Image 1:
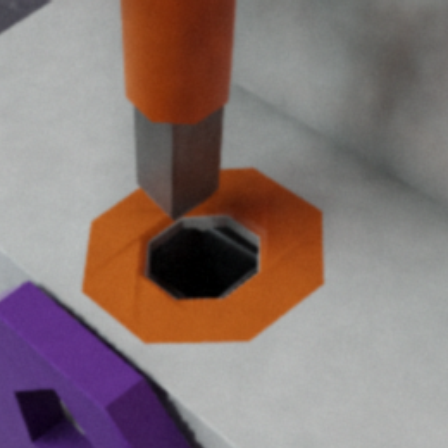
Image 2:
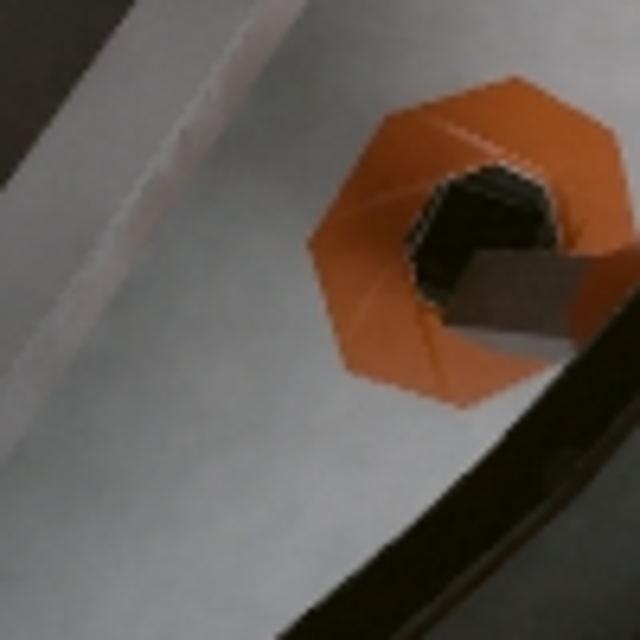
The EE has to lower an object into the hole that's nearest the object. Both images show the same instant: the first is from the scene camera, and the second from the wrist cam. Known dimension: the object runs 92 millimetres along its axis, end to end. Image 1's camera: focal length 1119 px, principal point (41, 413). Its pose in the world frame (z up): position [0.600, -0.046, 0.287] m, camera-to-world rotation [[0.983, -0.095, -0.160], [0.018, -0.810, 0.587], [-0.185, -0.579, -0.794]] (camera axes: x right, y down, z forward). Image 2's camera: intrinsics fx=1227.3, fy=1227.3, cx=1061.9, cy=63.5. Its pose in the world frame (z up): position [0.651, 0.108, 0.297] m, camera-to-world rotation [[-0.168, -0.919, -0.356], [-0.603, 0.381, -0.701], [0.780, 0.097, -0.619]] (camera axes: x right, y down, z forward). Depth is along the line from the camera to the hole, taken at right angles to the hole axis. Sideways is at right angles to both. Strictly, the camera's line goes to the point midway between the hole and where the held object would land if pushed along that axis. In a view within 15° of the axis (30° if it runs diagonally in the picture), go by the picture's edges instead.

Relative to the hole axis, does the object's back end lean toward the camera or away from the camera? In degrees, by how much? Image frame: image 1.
10.0° toward
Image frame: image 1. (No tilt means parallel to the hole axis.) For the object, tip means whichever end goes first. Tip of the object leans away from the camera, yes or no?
Yes
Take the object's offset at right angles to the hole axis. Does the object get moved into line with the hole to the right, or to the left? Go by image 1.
right
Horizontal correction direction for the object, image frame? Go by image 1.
right
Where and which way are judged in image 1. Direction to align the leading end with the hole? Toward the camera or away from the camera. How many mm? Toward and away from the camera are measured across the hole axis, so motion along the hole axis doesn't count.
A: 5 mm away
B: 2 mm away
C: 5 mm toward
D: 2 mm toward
C
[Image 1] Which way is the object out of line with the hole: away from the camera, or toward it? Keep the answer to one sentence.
It is out of line away from the camera.
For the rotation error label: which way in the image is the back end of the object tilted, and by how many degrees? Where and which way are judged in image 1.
Right, 4.6°
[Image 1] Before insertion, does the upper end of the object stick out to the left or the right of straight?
right
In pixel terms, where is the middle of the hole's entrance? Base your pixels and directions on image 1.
(201, 251)
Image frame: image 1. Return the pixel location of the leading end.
(177, 198)
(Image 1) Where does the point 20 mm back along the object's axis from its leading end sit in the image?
(178, 96)
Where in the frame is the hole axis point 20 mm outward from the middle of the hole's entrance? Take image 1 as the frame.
(190, 137)
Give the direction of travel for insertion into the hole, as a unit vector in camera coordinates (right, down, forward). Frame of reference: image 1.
[0.19, 0.58, 0.79]
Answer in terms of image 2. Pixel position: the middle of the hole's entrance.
(491, 242)
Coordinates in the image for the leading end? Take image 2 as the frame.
(475, 301)
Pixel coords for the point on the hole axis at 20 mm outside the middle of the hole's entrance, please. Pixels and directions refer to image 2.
(597, 282)
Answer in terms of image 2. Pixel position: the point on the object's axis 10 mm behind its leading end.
(540, 307)
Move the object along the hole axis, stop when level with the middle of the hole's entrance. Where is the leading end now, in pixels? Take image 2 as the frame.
(450, 290)
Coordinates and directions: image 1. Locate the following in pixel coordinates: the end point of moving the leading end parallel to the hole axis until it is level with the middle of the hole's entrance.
(180, 225)
